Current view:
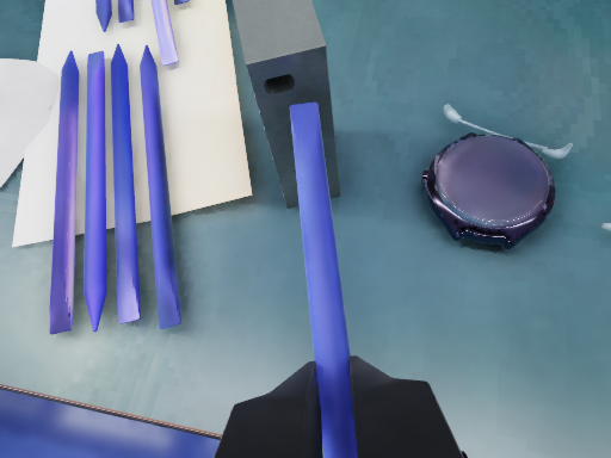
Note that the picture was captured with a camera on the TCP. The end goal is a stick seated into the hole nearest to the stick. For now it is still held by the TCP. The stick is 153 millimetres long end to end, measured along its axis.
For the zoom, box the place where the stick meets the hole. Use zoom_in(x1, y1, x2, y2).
zoom_in(260, 50, 380, 170)
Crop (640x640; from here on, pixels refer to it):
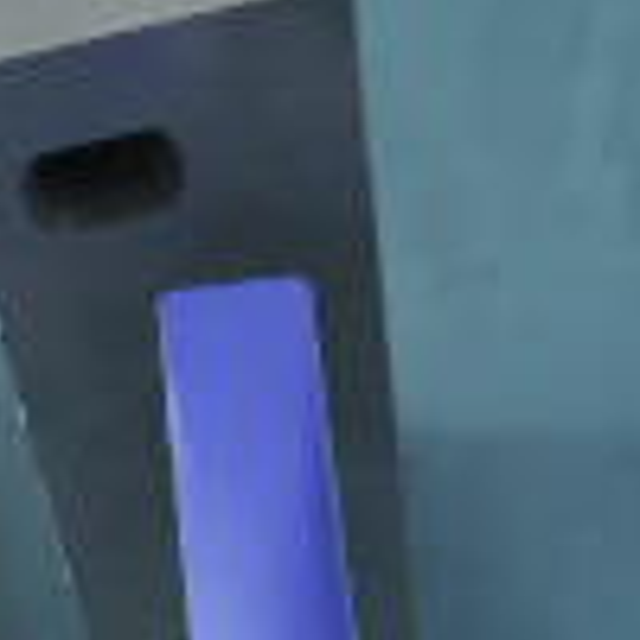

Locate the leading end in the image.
(232, 287)

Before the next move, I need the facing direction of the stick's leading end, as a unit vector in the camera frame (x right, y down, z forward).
[-0.09, -0.89, 0.44]

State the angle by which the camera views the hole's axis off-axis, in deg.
45°

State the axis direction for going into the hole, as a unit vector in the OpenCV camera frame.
[-0.20, -0.85, 0.48]

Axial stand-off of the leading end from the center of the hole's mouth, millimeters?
7.3 mm

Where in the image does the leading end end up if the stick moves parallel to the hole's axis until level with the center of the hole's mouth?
(206, 192)

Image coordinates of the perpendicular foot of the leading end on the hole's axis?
(127, 278)

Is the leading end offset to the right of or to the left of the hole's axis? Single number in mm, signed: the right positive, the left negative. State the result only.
5.4

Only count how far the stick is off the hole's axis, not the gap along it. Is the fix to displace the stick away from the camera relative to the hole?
No

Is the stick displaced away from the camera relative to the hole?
Yes

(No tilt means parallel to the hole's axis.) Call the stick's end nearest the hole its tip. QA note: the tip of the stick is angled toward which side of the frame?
Right

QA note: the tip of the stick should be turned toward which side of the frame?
Left

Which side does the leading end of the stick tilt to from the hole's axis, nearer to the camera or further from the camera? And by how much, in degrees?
nearer, 2°
